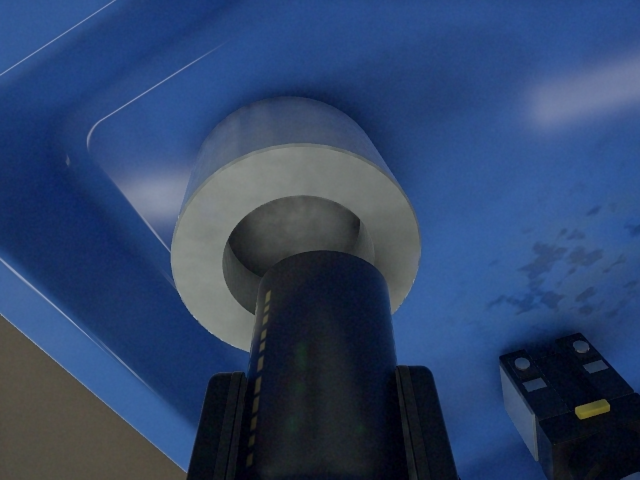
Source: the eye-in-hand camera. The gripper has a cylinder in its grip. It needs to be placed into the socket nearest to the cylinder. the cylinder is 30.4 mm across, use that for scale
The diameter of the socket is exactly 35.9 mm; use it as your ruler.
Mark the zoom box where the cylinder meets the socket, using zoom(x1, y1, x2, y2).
zoom(130, 90, 520, 480)
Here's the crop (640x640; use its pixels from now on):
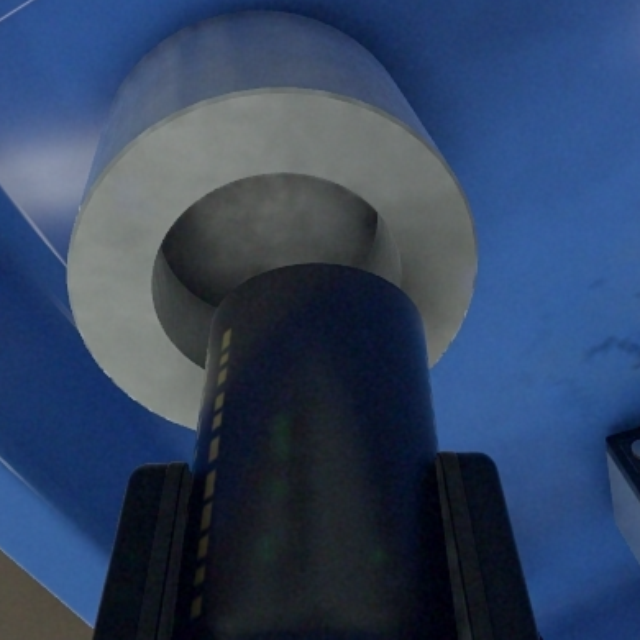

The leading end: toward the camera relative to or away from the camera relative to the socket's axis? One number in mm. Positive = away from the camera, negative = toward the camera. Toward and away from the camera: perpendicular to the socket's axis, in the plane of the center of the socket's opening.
6.3

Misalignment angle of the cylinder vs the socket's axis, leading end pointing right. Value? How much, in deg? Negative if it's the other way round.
9

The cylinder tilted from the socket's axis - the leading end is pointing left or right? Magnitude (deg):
right, 9°

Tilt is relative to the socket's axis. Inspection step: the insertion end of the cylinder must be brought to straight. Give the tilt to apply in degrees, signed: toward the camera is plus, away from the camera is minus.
-12°

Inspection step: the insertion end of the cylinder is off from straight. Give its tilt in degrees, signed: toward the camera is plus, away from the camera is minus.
12°
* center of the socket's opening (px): [278, 287]
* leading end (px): [317, 334]
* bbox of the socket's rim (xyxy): [151, 173, 401, 385]
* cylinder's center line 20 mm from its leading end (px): [316, 456]
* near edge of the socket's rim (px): [256, 175]
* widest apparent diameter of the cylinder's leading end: 212 px
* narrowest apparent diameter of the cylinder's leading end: 140 px
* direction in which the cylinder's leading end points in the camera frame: [0.01, -0.68, 0.73]
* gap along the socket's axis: 4.3 mm
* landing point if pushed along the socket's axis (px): [313, 317]
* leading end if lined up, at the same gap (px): [281, 303]
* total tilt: 15°
